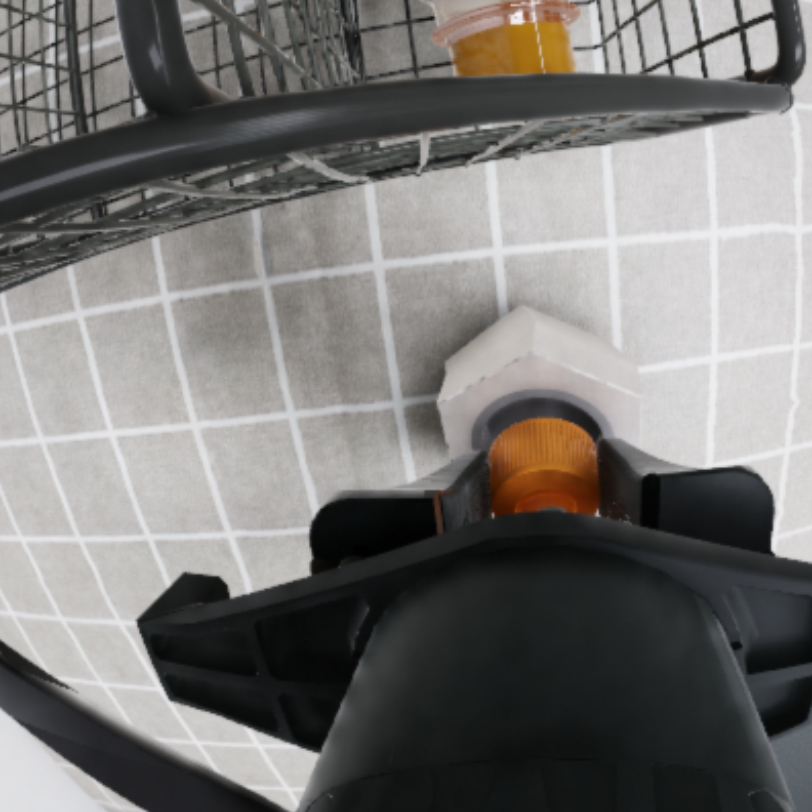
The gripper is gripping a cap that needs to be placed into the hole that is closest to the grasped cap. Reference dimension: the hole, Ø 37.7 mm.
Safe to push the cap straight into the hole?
Not yet. Tilt the cap's back end 6° to the left, pivoting on its leading end. Then slide it straight in.
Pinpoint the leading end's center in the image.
(542, 458)
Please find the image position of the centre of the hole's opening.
(542, 446)
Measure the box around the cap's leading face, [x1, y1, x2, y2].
[488, 416, 596, 495]
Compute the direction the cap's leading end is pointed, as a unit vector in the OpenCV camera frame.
[-0.02, -0.53, 0.85]
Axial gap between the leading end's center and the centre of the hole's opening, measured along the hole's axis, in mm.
7.2 mm
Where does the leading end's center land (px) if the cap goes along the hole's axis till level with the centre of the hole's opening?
(544, 441)
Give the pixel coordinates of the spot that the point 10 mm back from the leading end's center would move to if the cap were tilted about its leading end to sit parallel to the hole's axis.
(540, 482)
